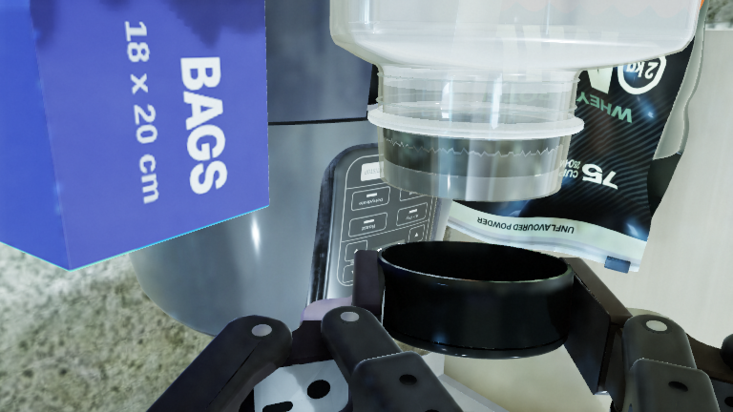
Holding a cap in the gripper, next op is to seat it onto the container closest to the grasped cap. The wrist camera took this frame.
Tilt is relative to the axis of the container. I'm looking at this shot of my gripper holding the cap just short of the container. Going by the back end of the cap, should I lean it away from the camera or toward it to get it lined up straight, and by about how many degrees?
Away from the camera, 9°

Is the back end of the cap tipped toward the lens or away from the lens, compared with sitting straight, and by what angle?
Toward the lens, 9°

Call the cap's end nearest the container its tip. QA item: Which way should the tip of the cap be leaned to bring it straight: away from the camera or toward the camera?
The tip should be leaned 9° toward the camera.

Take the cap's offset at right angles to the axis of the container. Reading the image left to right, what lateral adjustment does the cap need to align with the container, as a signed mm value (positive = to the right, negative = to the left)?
-2.6 mm

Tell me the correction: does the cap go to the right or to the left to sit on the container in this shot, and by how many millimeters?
To the left, 2.6 millimeters

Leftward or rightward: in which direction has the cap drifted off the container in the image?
Rightward
